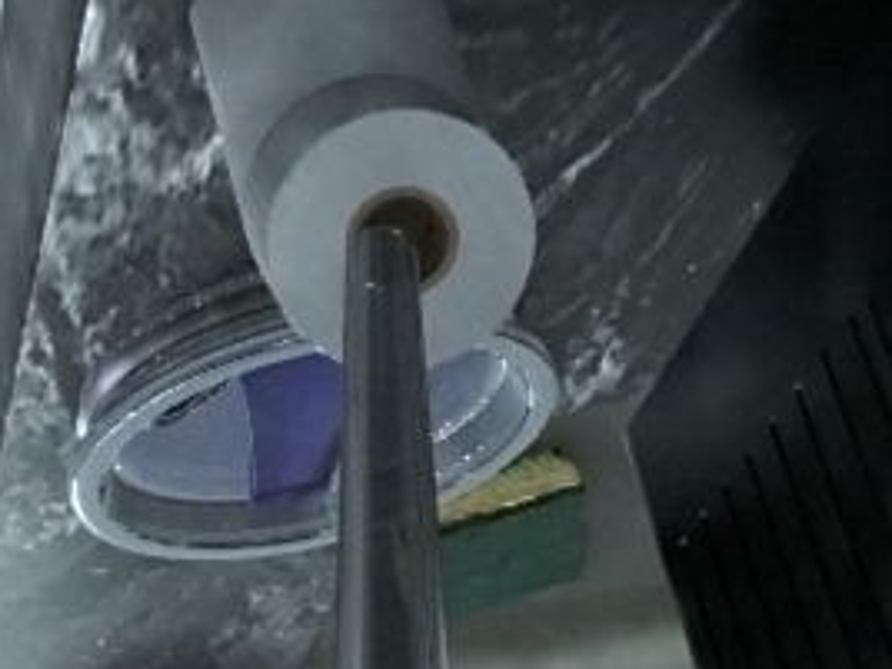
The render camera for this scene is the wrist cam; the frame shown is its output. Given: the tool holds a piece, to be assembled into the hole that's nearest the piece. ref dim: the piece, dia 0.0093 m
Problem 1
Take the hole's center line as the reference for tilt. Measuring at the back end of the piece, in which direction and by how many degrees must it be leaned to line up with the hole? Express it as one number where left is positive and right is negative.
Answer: -11°

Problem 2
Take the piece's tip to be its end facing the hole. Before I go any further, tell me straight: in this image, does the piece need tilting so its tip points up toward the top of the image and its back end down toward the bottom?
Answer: Yes

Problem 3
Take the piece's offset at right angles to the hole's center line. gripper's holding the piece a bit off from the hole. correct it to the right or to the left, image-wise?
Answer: to the right

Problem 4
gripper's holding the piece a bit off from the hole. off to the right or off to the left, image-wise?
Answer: to the left

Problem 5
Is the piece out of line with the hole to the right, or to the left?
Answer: left
